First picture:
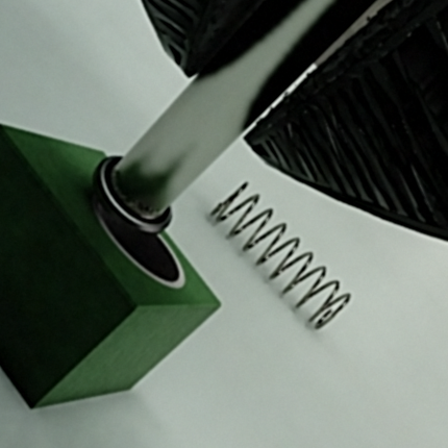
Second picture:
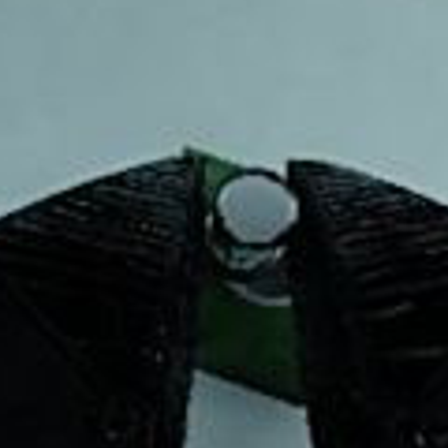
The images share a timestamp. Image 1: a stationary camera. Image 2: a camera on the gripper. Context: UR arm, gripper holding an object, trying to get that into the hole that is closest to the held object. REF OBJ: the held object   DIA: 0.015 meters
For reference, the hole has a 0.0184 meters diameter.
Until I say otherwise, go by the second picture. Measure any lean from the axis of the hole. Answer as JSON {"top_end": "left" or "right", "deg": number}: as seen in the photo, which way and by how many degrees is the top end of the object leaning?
{"top_end": "right", "deg": 2}

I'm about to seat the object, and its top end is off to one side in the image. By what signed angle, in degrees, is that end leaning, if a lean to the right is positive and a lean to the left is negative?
2°

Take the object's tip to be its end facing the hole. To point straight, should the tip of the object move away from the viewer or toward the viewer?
toward

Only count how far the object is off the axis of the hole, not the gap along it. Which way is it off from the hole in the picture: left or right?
Left

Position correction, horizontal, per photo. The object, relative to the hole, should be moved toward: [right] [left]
Right

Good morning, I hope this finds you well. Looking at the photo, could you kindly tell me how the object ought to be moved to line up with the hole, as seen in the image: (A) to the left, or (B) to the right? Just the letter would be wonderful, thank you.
B
